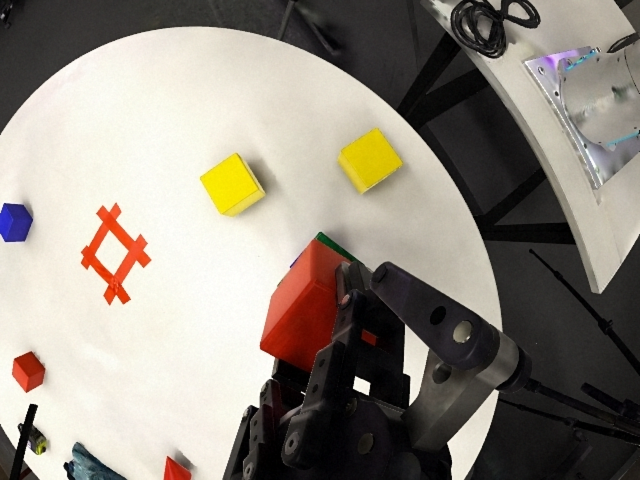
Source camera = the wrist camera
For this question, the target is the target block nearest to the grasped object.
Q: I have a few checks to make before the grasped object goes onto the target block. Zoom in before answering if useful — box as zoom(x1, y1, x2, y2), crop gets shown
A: zoom(200, 200, 380, 380)
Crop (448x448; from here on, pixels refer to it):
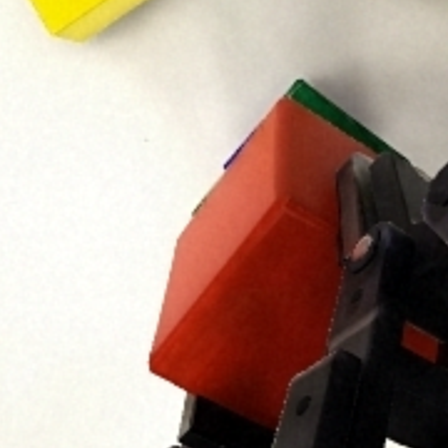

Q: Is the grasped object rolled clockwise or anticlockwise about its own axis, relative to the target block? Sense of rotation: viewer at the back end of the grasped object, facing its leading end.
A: anticlockwise

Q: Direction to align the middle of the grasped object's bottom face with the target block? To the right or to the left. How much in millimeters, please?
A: right, 2 mm

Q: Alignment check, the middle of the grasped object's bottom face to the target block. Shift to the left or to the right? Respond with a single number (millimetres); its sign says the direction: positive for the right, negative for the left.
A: 2

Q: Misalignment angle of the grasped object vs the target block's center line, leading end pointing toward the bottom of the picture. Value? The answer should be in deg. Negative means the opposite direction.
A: -20
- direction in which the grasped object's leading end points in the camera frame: [-0.01, -0.37, 0.93]
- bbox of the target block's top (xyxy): [188, 81, 439, 328]
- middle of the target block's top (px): [314, 208]
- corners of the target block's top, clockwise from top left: [303, 81], [439, 197], [324, 328], [188, 216]
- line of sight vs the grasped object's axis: 31°
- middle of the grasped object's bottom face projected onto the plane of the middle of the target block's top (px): [307, 208]
